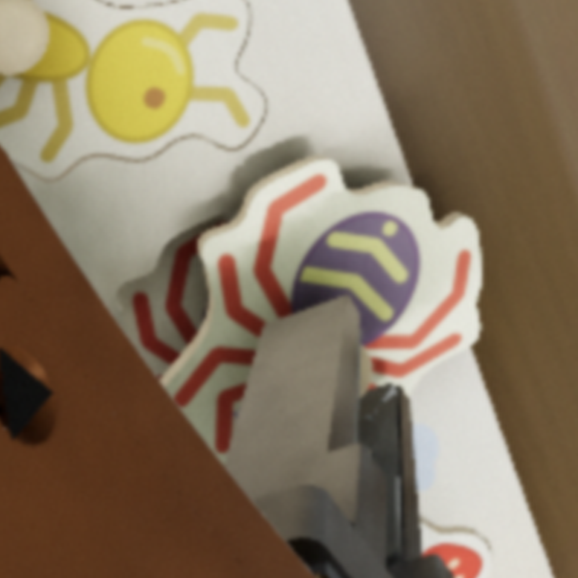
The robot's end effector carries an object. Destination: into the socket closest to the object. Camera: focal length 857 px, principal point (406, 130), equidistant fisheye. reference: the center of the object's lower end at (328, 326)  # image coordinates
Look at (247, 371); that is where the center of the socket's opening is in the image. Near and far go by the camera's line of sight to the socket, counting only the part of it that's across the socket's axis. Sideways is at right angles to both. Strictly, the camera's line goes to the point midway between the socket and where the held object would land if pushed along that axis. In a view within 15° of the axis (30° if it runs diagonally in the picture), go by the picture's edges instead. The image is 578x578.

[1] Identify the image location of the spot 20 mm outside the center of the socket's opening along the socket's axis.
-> (277, 423)

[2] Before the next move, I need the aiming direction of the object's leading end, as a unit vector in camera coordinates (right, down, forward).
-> [-0.43, -0.20, 0.88]

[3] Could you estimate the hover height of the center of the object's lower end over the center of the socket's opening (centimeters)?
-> 1.04

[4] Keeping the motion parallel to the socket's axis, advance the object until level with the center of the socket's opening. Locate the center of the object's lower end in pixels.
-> (309, 304)

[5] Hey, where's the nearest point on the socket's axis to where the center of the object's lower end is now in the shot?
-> (261, 397)

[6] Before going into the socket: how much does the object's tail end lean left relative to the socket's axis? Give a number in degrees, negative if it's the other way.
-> -1

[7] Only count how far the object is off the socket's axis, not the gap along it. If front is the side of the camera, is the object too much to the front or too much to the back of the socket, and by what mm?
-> Too much to the front, 4.7 mm.

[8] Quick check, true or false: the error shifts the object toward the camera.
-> True

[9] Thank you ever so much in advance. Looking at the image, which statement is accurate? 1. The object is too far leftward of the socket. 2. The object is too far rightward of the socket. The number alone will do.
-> 2

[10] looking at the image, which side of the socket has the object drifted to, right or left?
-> right
